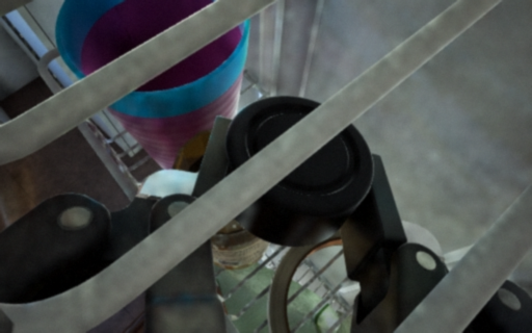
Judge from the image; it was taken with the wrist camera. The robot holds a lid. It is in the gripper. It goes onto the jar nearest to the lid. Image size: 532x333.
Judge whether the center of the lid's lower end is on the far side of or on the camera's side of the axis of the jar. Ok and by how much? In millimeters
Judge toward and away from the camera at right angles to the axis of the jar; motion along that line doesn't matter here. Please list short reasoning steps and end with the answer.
Bottom at [286, 184], jar at [223, 171]
Gap along the axis ≈ 10.2 mm
Pushed straight on, it lands at [283, 195]
Its miss has a component of 23.7 px towards the camera
Scale that way ≈ 2.61 px/mm
Offset = 23.7 / 2.61 = 9.1 mm
=> 9.1 mm to the camera's side

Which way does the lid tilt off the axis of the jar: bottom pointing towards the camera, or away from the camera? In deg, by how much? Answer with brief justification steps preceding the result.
Bottom at [286, 184]
10 mm back along its center line: [294, 166]
If it were straight, that would be at [289, 172]
The difference has a component of 6.8 px away from the camera
At about 3.04 px/mm, that's 6.8 / 3.04 = 2.2 mm
Its top leans asin(2.2 / 10) = 13° that way, so its bottom points towards the camera
=> 13 degrees towards

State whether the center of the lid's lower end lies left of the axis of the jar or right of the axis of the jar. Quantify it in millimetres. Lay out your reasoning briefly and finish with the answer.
Bottom at [286, 184], jar at [223, 171]
Gap along the axis ≈ 10.2 mm
Pushed straight on, it lands at [283, 195]
Its miss has a component of 60.5 px right
Scale that way ≈ 2.79 px/mm
Offset = 60.5 / 2.79 = 21.7 mm
=> 21.7 mm right

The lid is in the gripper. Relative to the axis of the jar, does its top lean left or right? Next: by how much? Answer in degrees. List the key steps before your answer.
Bottom at [286, 184]
10 mm back along its center line: [294, 166]
If it were straight, that would be at [289, 172]
The difference has a component of 5.9 px right
At about 3.3 px/mm, that's 5.9 / 3.3 = 1.8 mm
Its top leans asin(1.8 / 10) = 10° that way, so its bottom points left
=> 10 degrees right

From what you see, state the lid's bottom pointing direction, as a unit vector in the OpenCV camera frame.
[-0.21, 0.59, 0.78]

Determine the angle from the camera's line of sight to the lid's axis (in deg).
38
